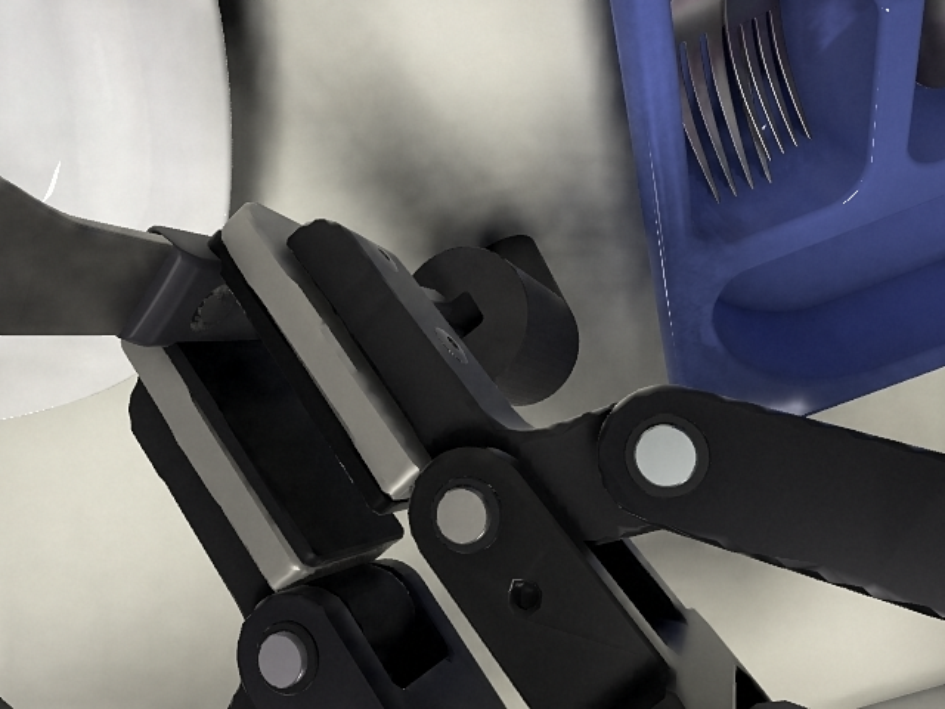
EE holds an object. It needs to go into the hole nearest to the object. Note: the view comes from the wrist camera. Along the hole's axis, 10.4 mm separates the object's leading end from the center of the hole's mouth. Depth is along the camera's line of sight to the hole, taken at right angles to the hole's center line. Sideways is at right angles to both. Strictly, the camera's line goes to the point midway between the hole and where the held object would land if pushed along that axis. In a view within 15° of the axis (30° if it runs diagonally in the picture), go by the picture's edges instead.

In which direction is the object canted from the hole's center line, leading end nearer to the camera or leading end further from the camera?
further
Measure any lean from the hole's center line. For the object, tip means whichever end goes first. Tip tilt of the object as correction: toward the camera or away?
As correction, the tip should be tilted 14.7° toward the camera.
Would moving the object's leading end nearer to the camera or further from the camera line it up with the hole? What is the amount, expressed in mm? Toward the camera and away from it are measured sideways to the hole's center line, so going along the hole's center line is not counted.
2 mm nearer
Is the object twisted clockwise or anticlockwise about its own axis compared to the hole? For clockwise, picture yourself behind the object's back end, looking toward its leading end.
anticlockwise
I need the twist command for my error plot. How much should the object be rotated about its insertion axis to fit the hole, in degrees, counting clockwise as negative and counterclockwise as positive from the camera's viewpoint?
-18.4°
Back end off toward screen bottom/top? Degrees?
Toward screen bottom, 4.6°
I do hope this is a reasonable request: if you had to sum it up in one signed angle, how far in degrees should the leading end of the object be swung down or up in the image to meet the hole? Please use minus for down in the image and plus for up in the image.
-4.6°
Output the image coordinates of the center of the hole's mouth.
(458,318)
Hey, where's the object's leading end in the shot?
(435,310)
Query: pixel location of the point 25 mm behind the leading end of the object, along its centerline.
(404,307)
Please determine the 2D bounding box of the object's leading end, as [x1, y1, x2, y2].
[413, 288, 456, 333]
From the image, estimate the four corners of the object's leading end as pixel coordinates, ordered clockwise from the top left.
(433,288), (456,305), (437,333), (413,315)
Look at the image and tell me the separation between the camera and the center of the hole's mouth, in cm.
19.7 cm
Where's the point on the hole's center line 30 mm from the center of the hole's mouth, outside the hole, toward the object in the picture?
(402,294)
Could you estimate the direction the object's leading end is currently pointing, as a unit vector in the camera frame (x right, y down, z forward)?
[0.22, -0.03, 0.98]
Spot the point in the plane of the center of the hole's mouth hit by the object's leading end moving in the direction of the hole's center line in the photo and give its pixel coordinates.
(452,318)
